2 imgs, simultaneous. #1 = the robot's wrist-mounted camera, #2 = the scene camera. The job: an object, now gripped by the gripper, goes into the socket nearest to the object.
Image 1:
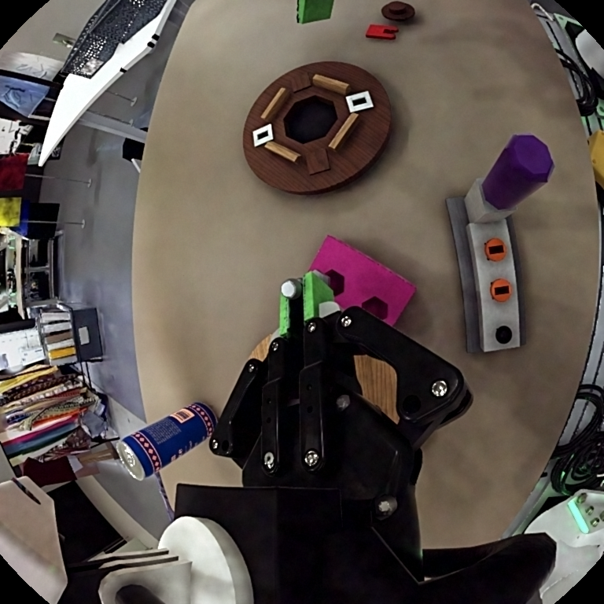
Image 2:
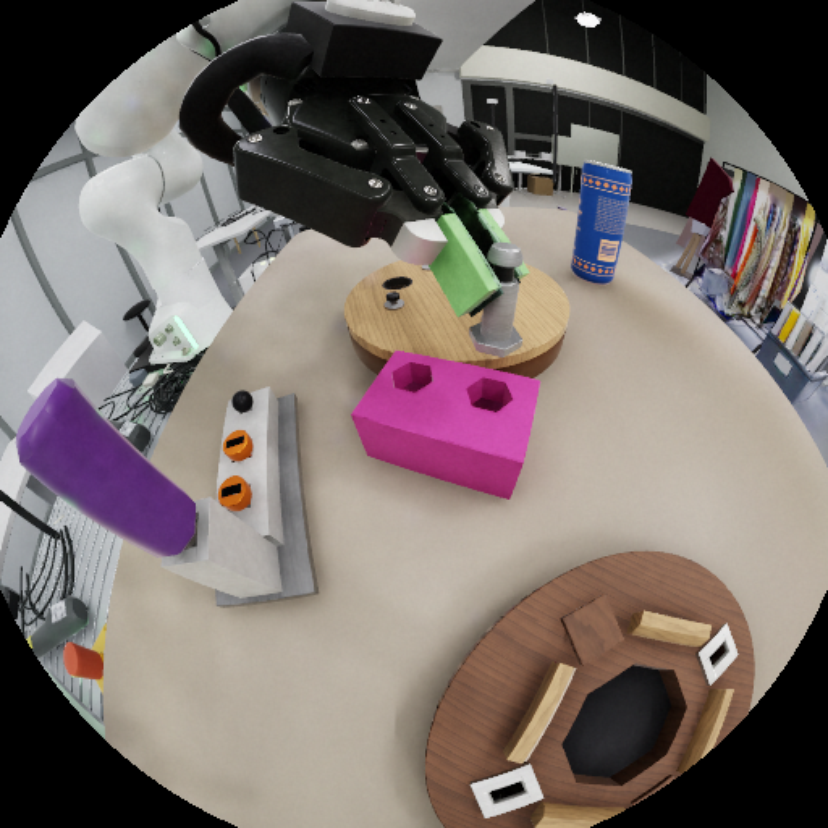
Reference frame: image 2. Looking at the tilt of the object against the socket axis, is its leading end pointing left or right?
left
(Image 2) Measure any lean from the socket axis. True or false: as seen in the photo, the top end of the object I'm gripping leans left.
False
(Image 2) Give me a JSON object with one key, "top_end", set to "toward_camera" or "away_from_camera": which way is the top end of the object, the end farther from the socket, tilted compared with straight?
{"top_end": "away_from_camera"}
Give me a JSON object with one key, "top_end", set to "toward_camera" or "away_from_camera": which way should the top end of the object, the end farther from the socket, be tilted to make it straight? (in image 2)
{"top_end": "toward_camera"}
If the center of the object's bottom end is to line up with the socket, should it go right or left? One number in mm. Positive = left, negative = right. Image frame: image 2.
0.1
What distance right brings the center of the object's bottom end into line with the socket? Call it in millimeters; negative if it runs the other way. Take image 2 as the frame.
-0.1
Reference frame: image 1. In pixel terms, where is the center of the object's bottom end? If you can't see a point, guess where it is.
(318, 285)
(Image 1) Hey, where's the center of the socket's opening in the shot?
(331, 283)
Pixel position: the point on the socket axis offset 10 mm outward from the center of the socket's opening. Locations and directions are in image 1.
(327, 284)
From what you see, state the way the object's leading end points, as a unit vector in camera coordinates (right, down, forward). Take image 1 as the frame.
[0.46, -0.11, 0.88]
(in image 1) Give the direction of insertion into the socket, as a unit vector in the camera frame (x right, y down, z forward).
[0.41, -0.10, 0.91]
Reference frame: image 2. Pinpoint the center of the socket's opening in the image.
(489, 393)
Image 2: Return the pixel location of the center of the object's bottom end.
(494, 342)
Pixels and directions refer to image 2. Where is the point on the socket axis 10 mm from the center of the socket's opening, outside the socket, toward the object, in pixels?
(491, 378)
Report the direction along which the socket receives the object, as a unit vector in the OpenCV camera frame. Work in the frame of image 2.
[0.10, 0.64, 0.76]
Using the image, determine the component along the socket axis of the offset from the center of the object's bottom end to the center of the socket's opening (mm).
29.7
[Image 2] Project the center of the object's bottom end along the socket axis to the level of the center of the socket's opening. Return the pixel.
(489, 394)
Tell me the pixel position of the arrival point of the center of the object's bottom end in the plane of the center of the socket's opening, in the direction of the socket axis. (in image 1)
(331, 283)
